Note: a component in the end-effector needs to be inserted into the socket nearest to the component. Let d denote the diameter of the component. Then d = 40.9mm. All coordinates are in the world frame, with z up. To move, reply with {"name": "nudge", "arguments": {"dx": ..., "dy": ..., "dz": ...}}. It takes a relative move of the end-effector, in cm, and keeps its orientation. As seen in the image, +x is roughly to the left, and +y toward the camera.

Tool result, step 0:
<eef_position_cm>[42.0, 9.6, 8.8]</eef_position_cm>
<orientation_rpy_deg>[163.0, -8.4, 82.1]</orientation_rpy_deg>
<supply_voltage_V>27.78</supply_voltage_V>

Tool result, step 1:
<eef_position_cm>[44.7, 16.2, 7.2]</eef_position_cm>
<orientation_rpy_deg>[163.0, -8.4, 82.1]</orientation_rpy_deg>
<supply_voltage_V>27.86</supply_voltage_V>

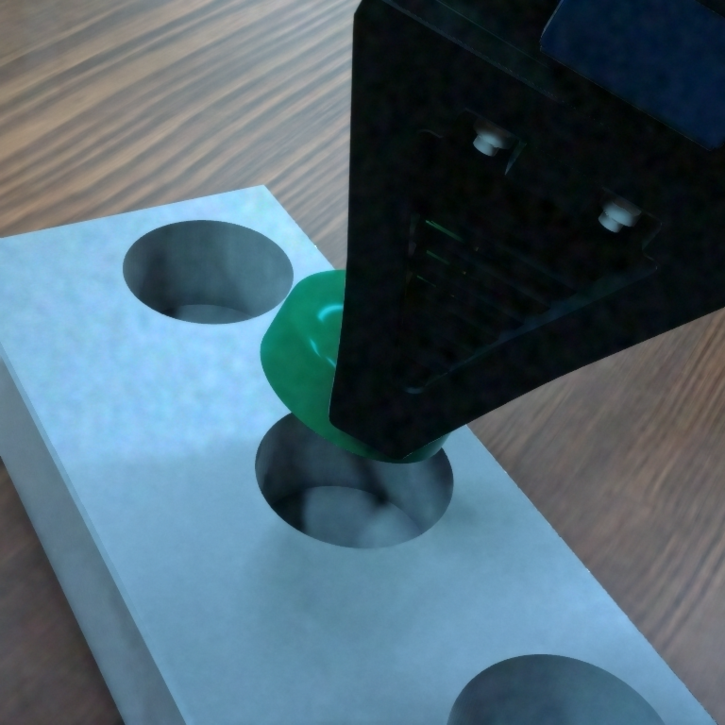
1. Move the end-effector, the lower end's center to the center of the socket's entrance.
{"name": "nudge", "arguments": {"dx": -0.3, "dy": 0.0, "dz": -2.3}}

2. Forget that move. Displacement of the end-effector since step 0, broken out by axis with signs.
[2.7, 6.6, -1.6]
